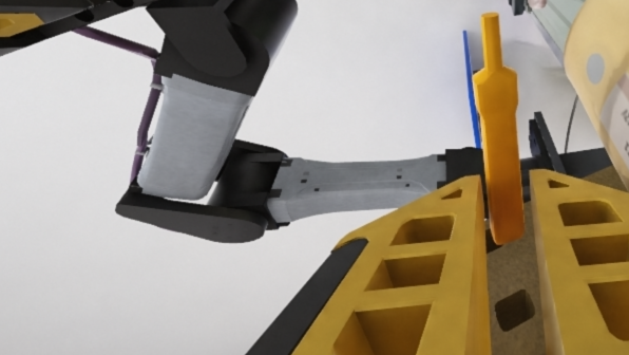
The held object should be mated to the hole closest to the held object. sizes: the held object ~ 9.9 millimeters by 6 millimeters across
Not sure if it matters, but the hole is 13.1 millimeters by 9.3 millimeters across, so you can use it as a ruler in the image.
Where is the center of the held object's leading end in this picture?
(508, 234)
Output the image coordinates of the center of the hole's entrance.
(514, 309)
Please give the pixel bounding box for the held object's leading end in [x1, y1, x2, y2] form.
[492, 223, 523, 245]
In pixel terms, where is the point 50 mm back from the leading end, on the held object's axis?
(495, 95)
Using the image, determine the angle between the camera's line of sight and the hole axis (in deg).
21.0°
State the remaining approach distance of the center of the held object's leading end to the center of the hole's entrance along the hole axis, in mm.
34.5 mm
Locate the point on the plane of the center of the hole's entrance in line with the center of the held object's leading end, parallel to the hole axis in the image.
(512, 289)
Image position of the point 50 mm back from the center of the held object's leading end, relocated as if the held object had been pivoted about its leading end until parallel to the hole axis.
(496, 103)
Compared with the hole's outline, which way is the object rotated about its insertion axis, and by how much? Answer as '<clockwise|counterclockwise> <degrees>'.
clockwise 6.6
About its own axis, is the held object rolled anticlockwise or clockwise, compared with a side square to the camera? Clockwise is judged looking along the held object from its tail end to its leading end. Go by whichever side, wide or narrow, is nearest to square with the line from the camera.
anticlockwise
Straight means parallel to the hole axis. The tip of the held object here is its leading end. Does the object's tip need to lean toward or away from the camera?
It needs to lean away from the camera.
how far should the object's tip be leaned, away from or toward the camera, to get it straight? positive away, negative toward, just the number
+3.1°
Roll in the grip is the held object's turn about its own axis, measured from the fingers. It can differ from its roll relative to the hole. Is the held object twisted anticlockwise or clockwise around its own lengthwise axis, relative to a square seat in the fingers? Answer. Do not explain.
anticlockwise
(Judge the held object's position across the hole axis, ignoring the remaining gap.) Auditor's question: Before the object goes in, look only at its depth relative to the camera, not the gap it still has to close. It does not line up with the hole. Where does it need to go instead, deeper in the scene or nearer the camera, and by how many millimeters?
Nearer the camera, 6.4 mm
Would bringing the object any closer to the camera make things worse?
No
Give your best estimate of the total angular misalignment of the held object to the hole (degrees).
3.1°
